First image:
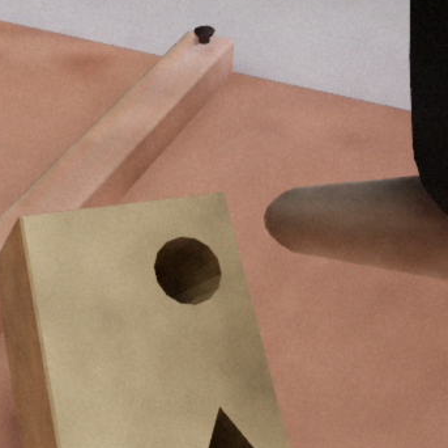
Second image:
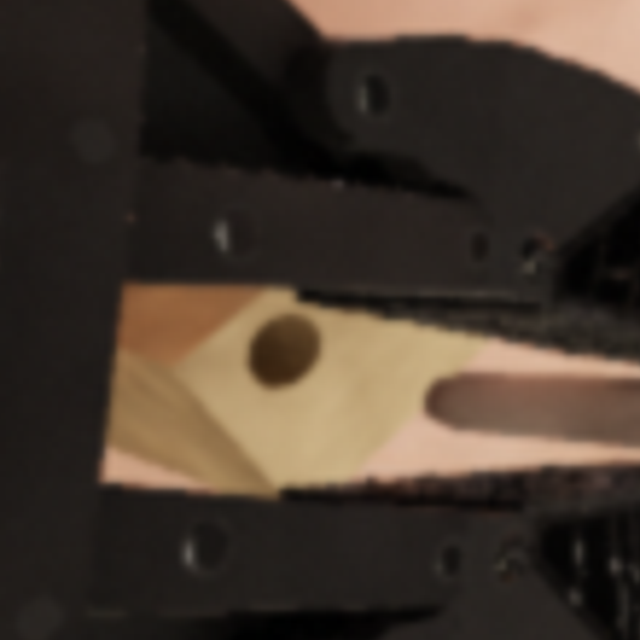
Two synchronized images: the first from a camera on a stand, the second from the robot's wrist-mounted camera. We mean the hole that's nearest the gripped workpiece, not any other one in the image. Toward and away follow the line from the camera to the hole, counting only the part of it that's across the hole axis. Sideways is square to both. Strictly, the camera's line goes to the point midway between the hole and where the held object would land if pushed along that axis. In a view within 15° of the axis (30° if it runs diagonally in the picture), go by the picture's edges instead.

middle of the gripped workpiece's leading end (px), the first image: (285, 219)
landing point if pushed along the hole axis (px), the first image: (200, 264)
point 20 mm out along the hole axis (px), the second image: (386, 386)
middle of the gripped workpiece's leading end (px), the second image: (437, 400)
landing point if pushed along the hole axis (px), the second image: (272, 342)

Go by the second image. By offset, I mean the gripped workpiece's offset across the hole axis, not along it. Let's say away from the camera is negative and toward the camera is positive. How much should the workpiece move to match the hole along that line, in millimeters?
-2.6 mm

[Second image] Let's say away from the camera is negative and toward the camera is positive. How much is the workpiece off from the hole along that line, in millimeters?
+2.6 mm
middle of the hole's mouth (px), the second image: (285, 351)
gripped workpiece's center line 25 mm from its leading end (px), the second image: (602, 410)

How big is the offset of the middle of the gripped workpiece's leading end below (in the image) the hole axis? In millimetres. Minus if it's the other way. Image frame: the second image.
-0.6

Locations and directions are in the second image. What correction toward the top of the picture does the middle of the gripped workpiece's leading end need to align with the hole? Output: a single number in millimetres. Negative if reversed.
-0.6

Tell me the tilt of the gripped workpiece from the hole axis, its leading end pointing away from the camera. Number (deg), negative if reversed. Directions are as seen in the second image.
-7

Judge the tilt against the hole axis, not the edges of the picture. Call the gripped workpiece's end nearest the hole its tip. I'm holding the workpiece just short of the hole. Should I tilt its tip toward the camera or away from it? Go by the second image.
Away from the camera.
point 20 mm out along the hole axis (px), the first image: (234, 245)
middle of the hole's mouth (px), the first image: (187, 270)

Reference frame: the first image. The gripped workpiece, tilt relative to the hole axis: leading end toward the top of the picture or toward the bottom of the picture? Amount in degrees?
up, 16°

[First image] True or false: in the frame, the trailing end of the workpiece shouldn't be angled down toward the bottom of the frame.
True
